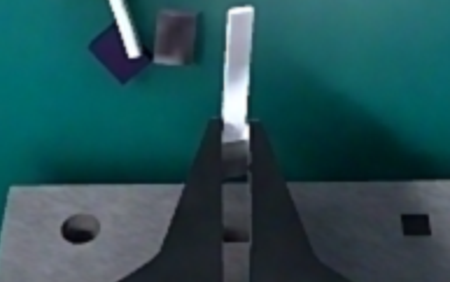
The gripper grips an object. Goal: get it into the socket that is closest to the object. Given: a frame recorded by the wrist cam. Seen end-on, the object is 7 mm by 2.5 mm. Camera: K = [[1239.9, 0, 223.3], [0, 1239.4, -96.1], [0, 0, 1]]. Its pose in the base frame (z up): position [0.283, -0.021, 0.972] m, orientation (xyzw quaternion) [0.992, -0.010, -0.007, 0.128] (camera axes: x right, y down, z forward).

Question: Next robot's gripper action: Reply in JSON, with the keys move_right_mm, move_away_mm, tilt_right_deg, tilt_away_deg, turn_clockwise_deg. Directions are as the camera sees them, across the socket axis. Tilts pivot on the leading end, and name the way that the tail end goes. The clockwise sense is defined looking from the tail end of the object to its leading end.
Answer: {"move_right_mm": 2.0, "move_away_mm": 0.3, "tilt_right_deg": -4, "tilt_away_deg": 0, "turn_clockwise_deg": 16}
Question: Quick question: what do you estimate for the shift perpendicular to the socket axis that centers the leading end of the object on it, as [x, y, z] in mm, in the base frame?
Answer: [2.0, 0.1, -0.3]
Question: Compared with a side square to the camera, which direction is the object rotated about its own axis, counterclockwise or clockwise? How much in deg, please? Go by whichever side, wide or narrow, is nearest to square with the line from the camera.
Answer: 19° counterclockwise
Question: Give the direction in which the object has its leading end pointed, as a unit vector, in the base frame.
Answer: [-0.07, -0.93, -0.35]
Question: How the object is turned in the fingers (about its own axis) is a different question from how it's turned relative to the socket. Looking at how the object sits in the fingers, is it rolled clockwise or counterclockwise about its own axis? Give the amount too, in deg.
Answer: 16° counterclockwise
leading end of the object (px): (232, 170)
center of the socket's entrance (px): (247, 226)
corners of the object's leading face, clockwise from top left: (205, 168), (253, 159), (259, 172), (210, 181)
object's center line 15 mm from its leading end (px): (237, 90)
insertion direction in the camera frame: [0.02, 0.82, 0.57]
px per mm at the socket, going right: 7.0
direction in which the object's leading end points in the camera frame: [-0.04, 0.82, 0.58]
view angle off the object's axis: 43°
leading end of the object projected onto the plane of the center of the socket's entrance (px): (233, 228)
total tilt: 4°
